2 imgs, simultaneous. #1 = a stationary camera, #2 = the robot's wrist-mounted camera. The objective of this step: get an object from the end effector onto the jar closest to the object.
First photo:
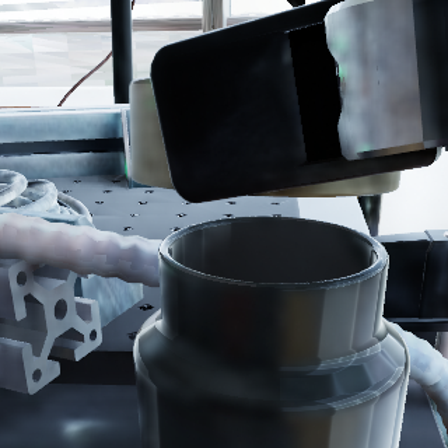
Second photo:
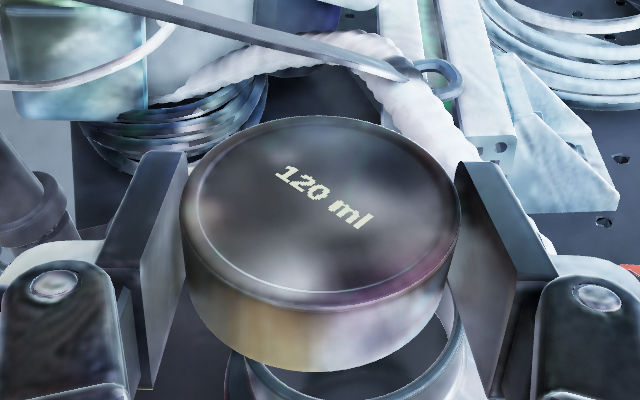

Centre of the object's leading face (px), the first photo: (261, 182)
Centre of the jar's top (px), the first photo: (270, 244)
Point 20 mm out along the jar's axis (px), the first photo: (274, 139)
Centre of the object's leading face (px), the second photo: (317, 261)
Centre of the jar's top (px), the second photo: (350, 305)
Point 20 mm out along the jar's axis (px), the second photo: (345, 235)
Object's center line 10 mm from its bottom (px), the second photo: (320, 222)
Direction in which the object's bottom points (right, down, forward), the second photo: [-0.06, 0.75, 0.66]
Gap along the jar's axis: 13 mm
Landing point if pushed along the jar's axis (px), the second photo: (322, 305)
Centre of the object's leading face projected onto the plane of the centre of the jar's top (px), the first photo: (260, 253)

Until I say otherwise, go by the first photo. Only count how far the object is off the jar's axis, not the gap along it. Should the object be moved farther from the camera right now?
Yes

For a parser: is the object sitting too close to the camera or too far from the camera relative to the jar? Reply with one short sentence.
It is too close to the camera.

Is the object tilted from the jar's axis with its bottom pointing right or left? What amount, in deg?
2° left

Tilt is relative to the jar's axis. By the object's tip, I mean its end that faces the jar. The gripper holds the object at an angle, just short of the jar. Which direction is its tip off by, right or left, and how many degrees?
Left, 2 degrees

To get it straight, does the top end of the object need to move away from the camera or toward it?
Toward

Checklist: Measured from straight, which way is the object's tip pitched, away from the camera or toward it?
The tip is pitched 8° toward the camera.

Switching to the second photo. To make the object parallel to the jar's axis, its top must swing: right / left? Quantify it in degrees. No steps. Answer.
8° left

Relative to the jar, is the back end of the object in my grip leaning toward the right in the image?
Yes
